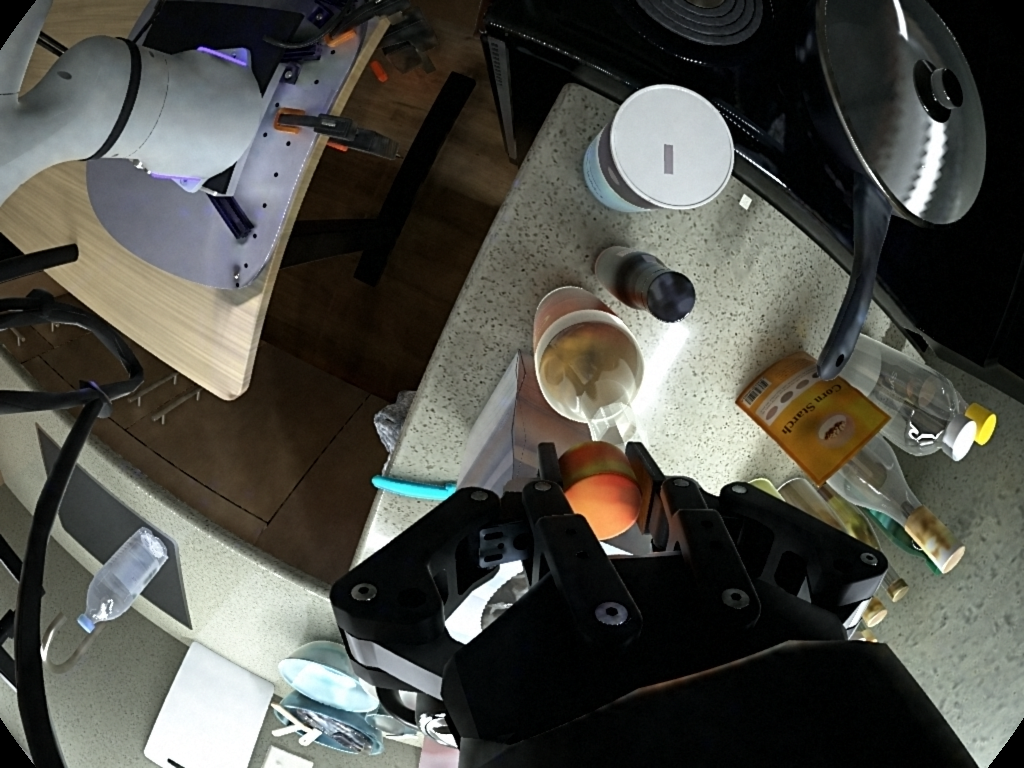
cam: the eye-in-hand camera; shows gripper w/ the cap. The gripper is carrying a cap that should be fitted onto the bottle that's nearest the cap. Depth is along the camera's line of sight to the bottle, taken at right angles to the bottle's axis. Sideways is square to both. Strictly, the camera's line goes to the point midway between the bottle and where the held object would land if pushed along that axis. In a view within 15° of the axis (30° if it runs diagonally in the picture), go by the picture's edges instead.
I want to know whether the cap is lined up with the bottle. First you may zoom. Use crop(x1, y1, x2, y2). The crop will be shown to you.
crop(510, 340, 730, 560)
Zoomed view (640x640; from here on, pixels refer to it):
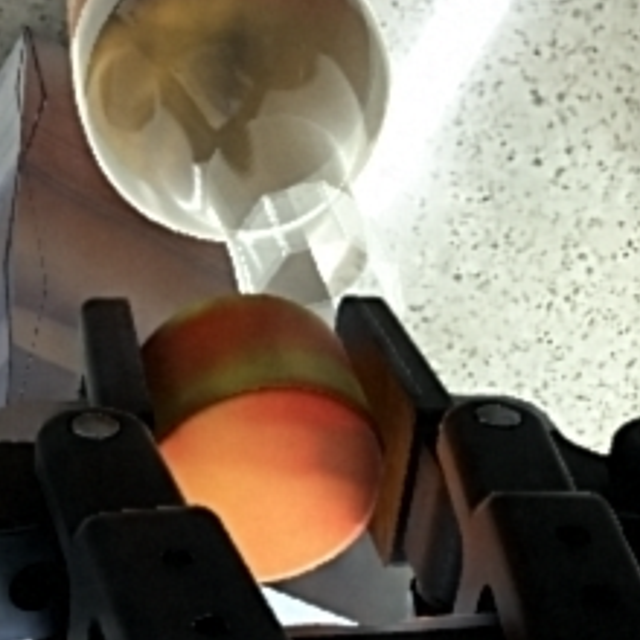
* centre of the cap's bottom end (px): (236, 387)
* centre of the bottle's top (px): (327, 306)
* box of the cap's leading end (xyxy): [124, 289, 347, 475]
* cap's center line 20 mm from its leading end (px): (259, 479)
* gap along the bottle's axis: 23.0 mm
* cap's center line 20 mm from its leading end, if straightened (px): (257, 477)
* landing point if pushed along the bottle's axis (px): (216, 303)
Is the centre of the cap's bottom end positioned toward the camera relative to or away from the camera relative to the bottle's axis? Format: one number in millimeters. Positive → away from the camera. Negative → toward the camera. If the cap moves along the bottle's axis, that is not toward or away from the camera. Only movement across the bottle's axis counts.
-6.9
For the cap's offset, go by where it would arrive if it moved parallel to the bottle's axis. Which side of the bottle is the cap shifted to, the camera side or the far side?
The camera side, 6.9 mm.
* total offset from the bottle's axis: 17.3 mm
